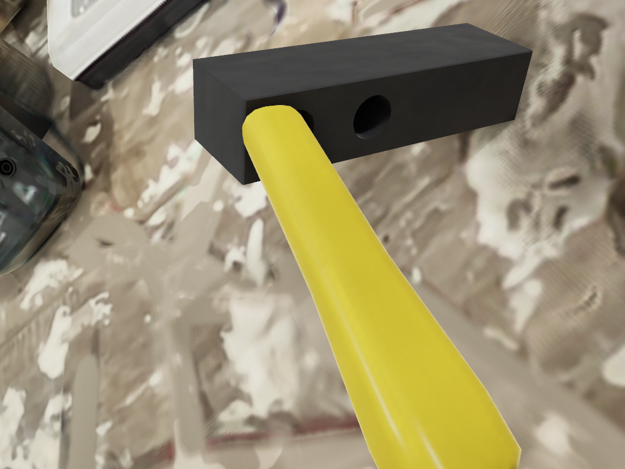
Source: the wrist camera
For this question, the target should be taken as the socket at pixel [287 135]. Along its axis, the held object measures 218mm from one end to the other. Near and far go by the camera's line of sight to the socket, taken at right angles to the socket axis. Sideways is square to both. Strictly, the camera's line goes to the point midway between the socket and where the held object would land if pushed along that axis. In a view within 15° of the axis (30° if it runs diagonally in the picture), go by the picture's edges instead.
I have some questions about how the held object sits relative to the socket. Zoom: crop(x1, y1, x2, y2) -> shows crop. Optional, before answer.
crop(120, 0, 440, 320)
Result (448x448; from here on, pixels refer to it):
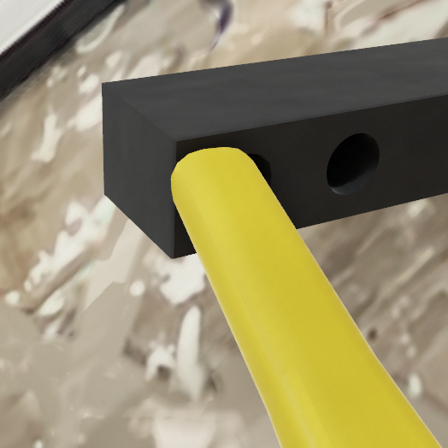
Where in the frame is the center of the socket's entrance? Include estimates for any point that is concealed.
(234, 189)
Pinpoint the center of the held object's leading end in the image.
(209, 172)
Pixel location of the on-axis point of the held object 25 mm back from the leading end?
(262, 274)
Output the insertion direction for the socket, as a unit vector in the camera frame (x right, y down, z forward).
[-0.54, -0.50, 0.67]
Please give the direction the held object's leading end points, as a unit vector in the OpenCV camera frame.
[-0.37, -0.74, 0.57]
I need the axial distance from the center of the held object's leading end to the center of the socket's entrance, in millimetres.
8.2
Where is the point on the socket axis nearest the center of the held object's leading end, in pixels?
(257, 207)
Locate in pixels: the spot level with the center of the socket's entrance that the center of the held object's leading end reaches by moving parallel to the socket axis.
(186, 154)
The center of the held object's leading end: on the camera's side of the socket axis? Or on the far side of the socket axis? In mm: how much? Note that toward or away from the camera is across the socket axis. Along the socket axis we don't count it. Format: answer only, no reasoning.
13.8 mm to the camera's side
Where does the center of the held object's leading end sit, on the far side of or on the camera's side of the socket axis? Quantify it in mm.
13.8 mm to the camera's side
